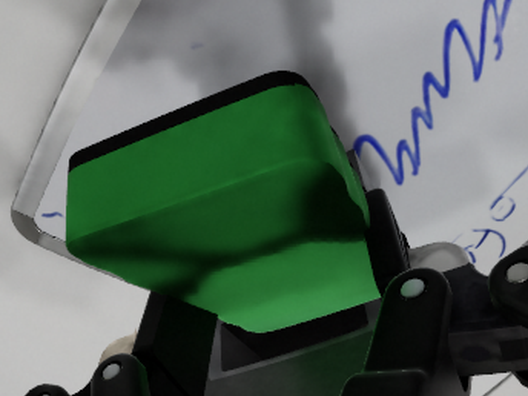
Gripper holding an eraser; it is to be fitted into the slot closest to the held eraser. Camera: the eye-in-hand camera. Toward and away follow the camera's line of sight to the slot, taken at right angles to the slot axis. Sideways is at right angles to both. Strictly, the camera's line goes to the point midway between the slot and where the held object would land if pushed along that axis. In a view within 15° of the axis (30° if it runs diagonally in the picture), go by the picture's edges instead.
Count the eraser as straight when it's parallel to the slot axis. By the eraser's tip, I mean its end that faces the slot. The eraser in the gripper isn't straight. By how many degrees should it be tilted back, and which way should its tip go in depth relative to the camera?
20°, tip toward the camera
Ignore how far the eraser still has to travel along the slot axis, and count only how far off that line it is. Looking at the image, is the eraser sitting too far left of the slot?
No
